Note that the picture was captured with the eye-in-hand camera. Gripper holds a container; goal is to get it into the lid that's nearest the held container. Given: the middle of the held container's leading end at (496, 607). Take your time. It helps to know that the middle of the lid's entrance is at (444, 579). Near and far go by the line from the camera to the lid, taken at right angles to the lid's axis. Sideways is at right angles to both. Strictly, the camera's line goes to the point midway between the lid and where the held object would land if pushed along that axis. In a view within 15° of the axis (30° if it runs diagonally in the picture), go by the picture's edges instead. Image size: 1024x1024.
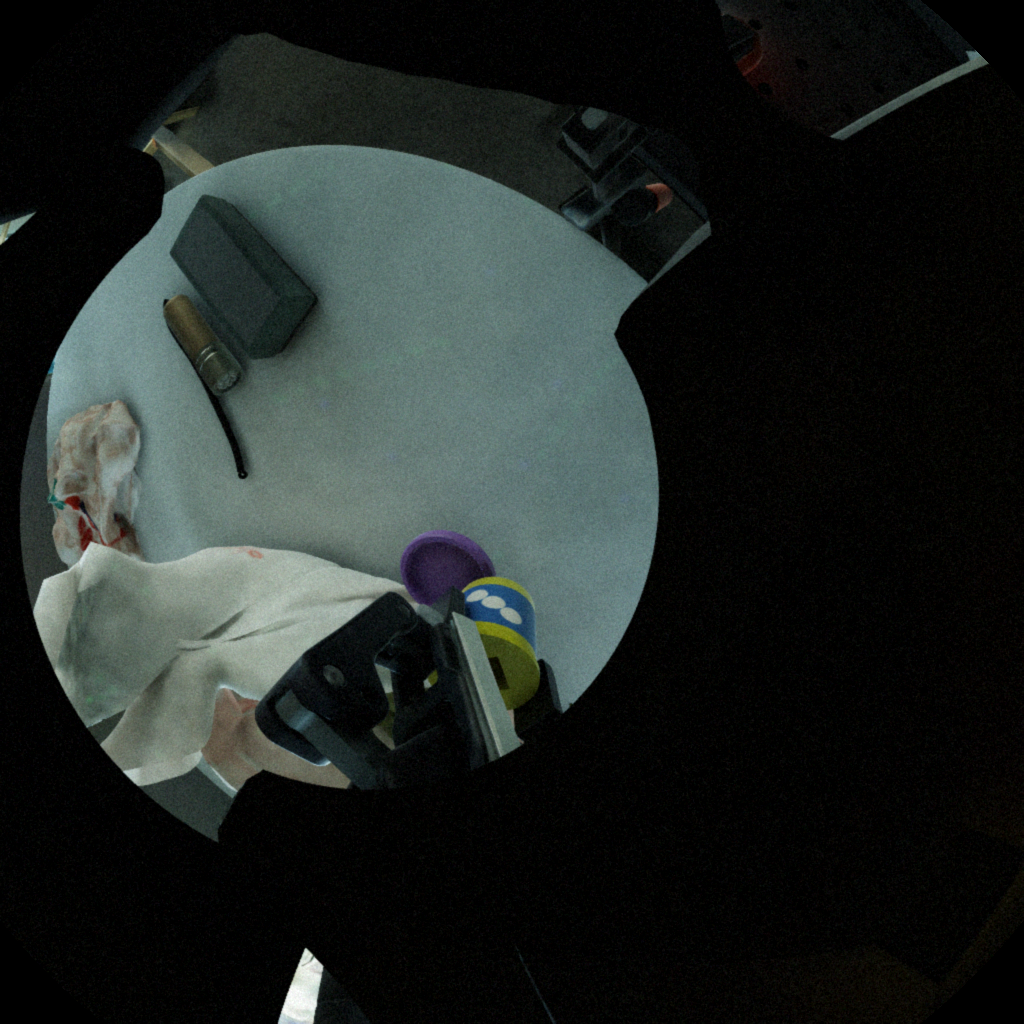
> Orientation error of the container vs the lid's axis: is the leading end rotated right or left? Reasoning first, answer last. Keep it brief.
Leading end at (496, 607)
30 mm back along its center line: (488, 647)
If it were straight, that would be at (478, 644)
The difference has a component of 9.7 px right
At about 2.27 px/mm, that's 9.7 / 2.27 = 4.3 mm
Its back end leans asin(4.3 / 30) = 8° that way, so its leading end points left
Answer: left
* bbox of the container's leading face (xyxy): [458, 575, 535, 635]
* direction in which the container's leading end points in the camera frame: [0.09, -0.41, 0.91]
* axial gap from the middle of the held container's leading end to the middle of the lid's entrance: 4.9 mm
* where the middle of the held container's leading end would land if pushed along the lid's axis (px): (499, 601)
